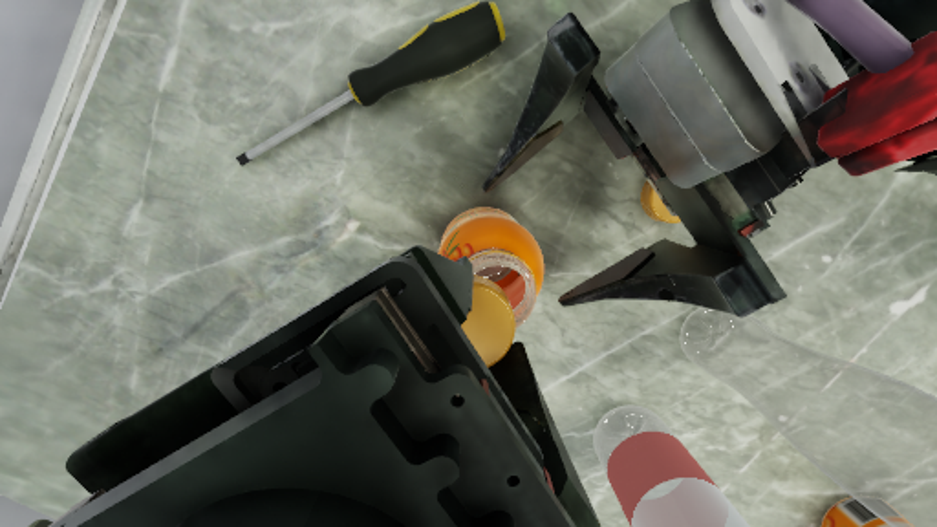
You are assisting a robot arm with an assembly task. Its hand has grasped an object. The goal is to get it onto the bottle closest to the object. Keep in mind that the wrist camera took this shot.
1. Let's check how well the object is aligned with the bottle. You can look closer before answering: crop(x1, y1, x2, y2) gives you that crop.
crop(320, 190, 560, 430)
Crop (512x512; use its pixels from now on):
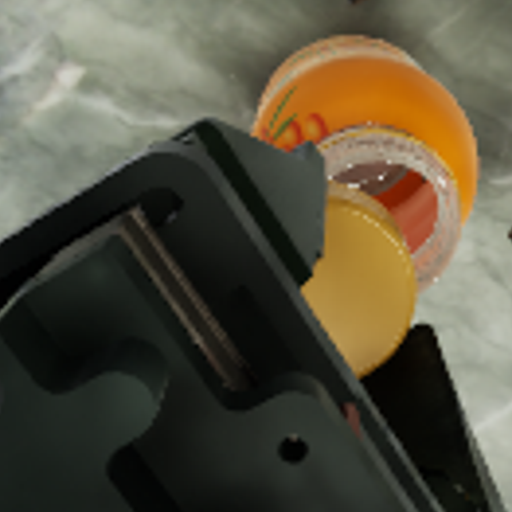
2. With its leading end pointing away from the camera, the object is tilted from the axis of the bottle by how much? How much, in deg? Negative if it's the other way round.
1
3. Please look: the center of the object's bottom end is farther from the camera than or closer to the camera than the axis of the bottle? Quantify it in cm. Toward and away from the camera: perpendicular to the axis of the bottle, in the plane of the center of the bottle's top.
farther, 0.53 cm
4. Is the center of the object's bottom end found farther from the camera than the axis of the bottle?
yes
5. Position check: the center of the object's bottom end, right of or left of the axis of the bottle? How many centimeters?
left, 1.46 cm
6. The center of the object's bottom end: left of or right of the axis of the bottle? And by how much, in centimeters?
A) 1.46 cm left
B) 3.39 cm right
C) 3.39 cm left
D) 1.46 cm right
A
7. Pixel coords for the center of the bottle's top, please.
(377, 232)
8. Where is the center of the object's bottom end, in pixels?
(313, 273)
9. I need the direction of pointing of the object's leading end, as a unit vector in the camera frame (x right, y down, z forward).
[-0.05, -0.20, 0.98]
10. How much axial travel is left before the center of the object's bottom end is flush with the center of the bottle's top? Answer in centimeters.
0.46 cm
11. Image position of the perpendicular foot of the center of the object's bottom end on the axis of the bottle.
(380, 240)
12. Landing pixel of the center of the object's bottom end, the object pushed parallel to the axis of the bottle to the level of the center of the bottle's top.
(313, 265)
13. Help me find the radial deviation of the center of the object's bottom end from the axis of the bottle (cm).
1.56 cm
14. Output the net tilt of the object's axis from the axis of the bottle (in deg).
3 degrees
